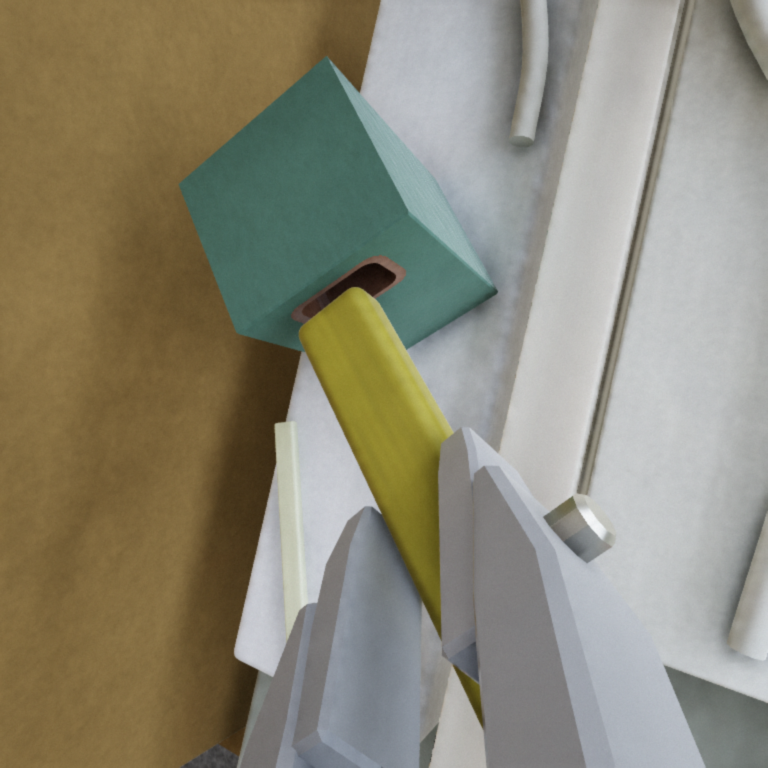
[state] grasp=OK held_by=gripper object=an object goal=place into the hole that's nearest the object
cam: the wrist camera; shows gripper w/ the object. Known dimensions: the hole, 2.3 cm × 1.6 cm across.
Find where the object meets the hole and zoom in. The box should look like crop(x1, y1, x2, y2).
crop(170, 240, 570, 640)
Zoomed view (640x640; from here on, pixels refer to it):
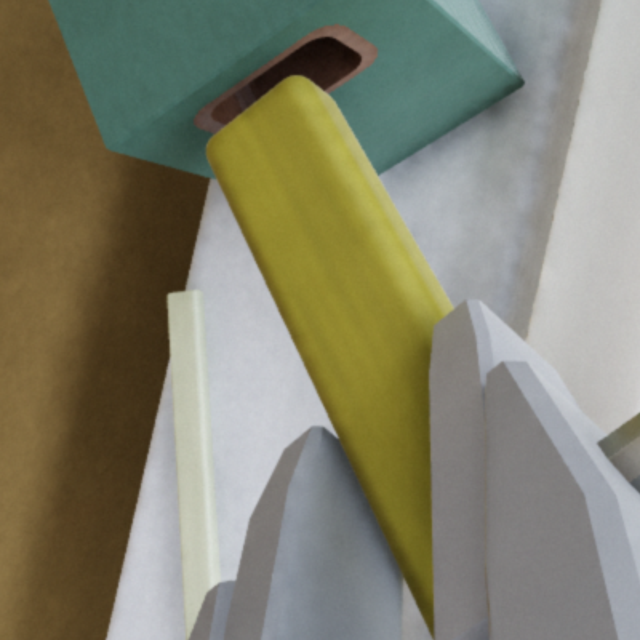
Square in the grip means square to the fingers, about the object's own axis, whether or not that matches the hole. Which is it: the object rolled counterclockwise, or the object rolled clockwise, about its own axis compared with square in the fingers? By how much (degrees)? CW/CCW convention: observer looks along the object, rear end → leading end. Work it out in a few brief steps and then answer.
Across its leading end, its midline runs from (218,154) to (312,78)
Square in the fingers, that would run from (223,156) to (308,75)
So it's rolled about 8° clockwise
So: 8 deg clockwise
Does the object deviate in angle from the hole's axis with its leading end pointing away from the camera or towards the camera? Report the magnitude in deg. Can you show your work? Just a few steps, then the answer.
If it were straight, the object would be seen about 65° from end-on
It's seen about 54° from end-on
Its rear end leans 65 - 54 = 11° towards the camera, so its leading end points away from the camera
So: 11 deg away
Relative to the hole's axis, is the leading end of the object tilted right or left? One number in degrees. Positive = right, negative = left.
-3
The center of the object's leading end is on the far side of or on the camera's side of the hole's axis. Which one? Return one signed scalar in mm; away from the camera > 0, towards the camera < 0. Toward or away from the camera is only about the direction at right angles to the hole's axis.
-6.6
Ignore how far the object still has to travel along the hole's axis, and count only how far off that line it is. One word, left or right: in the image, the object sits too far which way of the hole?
left
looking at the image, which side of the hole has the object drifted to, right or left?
left
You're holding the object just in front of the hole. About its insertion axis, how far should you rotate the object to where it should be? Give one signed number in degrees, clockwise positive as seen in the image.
-2°
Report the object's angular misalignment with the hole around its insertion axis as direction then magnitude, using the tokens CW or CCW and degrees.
CW 2
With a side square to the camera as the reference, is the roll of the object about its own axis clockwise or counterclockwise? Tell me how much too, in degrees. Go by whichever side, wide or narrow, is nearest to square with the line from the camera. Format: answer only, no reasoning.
18 deg counterclockwise
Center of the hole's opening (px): (287,87)
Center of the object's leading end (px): (264,117)
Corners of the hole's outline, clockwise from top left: (201,115), (323,30), (369,60), (256,136)
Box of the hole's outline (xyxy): [201, 30, 369, 136]
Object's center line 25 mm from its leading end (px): (335,252)
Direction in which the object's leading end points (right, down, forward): [-0.41, -0.78, 0.48]
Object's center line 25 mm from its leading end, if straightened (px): (332,267)
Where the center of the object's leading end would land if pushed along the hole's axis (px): (249,83)
